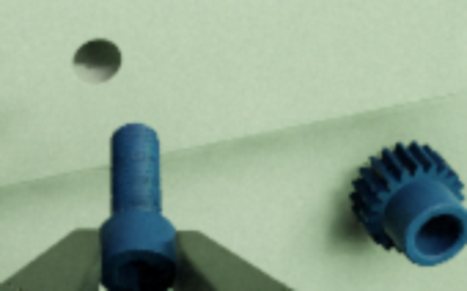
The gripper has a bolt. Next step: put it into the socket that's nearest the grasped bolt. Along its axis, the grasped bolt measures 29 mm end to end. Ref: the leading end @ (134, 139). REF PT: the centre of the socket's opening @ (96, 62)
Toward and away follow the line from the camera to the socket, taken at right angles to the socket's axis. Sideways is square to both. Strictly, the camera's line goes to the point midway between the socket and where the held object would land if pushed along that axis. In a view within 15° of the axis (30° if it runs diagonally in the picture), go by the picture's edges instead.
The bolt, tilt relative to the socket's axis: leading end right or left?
Right
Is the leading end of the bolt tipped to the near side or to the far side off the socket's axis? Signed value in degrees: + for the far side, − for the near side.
-9
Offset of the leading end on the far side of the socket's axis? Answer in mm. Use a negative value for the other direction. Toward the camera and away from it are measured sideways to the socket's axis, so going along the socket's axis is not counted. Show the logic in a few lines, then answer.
Leading end at (134, 139), socket at (96, 62)
Gap along the axis ≈ 23.6 mm
Pushed straight in, it lands at (99, 75)
Its miss has a component of 12.7 px to the far side
Scale that way ≈ 4.74 px/mm
Offset = 12.7 / 4.74 = 2.7 mm
Answer: 2.7
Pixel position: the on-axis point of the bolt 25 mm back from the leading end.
(138, 257)
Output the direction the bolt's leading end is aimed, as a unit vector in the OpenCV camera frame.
[-0.01, -0.72, 0.69]
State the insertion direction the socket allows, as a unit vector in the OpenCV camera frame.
[-0.26, -0.49, 0.83]
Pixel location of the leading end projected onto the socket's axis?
(132, 126)
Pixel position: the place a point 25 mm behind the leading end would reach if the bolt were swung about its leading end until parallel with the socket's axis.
(179, 221)
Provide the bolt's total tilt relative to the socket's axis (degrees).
21°
